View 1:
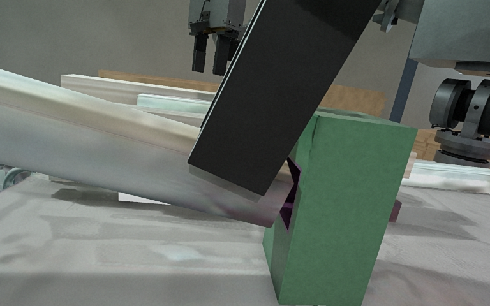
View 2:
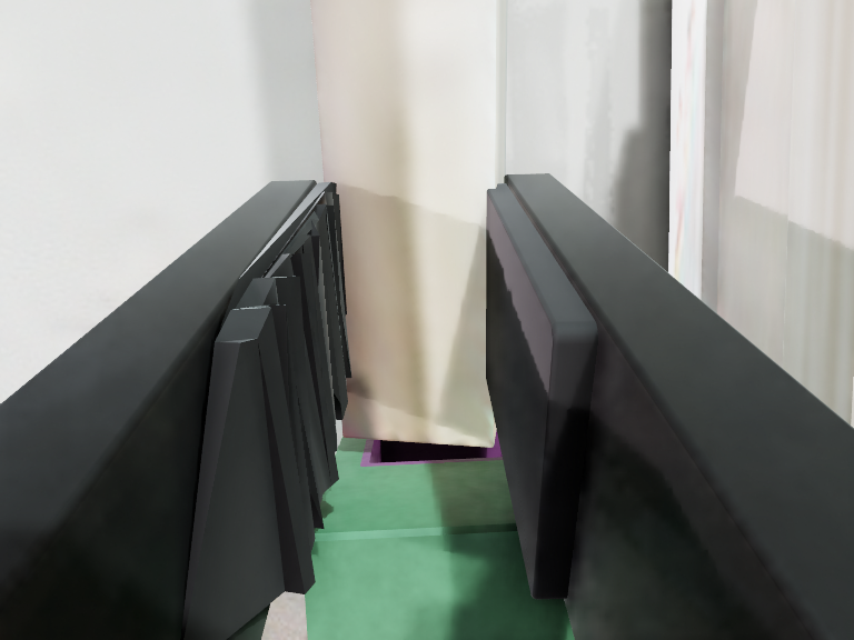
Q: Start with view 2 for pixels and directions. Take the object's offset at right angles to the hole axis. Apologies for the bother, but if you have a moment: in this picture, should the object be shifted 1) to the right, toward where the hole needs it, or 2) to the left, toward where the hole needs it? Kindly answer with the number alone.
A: 1

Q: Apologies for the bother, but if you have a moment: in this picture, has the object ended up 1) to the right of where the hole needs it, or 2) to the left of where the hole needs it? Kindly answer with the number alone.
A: 2

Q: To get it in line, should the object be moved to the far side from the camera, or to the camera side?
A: To the far side from the camera, 0.8 mm.

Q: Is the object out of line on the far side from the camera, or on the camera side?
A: On the camera side, 0.8 mm.

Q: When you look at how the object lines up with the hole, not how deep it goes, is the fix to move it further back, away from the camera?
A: Yes

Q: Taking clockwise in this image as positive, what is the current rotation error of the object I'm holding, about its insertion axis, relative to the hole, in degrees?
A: +13°

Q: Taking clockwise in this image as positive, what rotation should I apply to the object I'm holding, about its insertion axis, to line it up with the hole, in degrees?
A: -13°

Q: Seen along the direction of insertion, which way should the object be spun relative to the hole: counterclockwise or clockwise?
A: It should be spun counterclockwise.

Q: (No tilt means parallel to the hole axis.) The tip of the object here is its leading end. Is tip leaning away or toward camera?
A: away

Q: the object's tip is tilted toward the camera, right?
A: no

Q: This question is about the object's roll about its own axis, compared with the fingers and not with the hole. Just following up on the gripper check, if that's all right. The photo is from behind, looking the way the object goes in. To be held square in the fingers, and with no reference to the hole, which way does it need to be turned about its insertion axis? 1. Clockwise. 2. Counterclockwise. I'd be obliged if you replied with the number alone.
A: 2

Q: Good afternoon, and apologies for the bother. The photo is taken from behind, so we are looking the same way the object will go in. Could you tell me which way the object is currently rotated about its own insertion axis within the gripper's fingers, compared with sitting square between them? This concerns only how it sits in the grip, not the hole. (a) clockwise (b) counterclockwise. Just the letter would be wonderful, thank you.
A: a
